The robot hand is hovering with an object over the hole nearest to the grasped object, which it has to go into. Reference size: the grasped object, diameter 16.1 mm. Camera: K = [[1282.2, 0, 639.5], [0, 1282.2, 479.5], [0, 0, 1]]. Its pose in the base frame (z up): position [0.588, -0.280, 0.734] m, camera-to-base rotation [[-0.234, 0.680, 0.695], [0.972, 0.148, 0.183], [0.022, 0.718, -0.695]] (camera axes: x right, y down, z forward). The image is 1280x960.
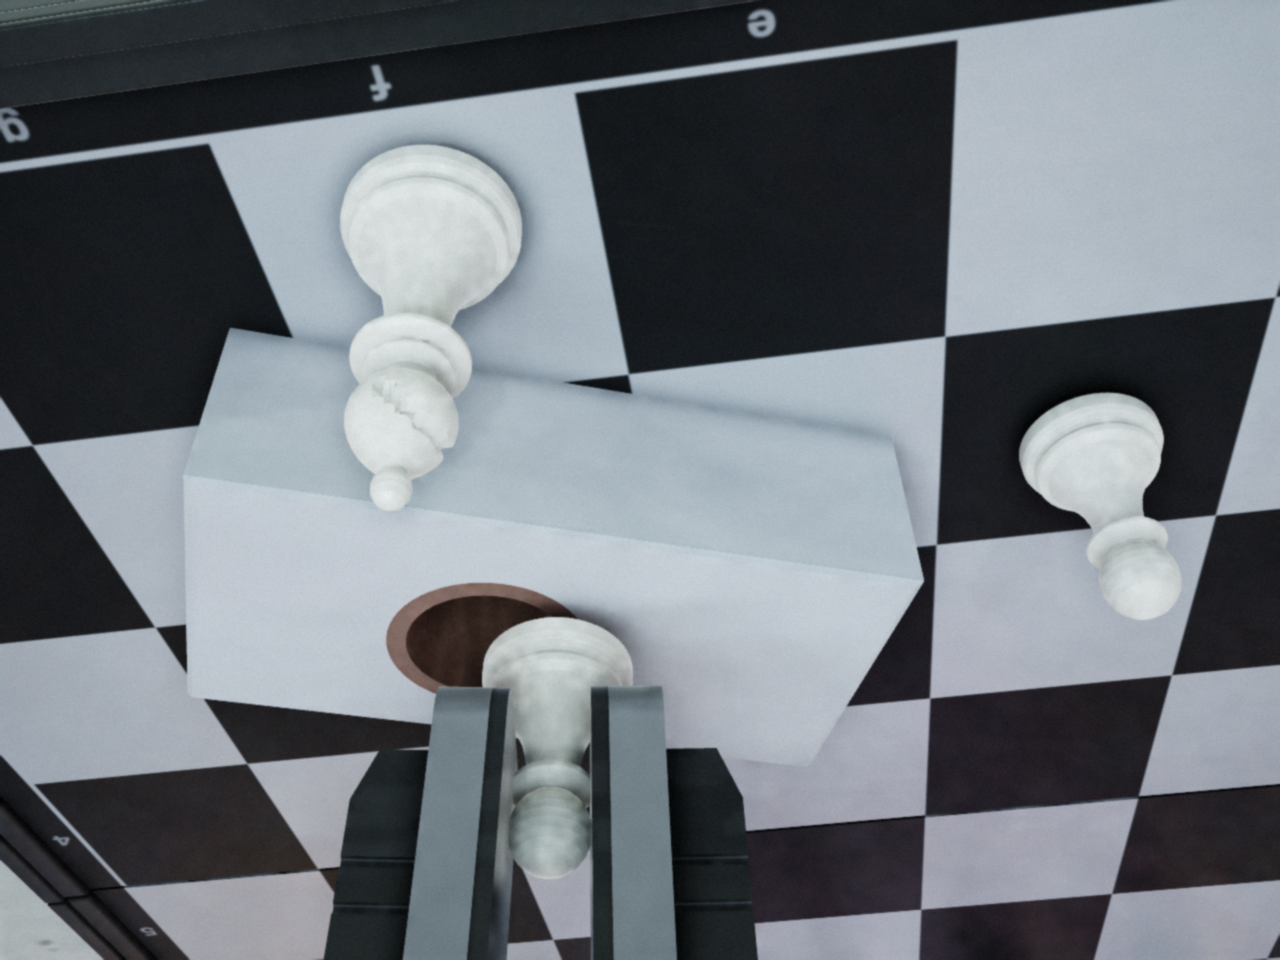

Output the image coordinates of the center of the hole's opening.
[488, 646]
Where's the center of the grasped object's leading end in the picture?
[558, 665]
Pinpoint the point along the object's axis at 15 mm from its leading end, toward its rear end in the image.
[552, 777]
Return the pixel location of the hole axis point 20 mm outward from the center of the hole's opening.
[475, 807]
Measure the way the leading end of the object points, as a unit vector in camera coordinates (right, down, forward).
[-0.01, -0.63, 0.77]
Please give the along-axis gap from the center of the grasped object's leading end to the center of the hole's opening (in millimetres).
3.6
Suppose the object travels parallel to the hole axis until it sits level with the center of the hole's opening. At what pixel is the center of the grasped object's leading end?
[559, 638]
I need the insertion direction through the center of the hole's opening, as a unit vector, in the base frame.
[0.00, 0.00, -1.00]
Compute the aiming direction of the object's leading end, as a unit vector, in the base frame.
[0.11, 0.04, -0.99]
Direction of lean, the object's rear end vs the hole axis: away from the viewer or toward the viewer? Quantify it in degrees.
7° toward
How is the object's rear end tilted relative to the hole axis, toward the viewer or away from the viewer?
toward
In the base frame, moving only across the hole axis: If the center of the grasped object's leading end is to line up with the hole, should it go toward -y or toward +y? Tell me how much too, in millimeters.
7.4 mm -y
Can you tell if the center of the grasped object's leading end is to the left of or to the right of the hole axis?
right
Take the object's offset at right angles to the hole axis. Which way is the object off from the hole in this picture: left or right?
right
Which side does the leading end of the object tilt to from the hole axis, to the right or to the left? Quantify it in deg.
1° right
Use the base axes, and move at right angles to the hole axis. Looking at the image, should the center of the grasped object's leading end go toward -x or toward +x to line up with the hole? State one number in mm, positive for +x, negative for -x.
3.1
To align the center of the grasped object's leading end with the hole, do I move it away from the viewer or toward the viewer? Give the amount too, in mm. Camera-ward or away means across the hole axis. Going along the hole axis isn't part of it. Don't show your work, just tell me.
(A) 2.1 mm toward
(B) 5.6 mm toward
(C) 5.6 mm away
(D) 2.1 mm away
D
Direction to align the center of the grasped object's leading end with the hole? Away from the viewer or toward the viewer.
away
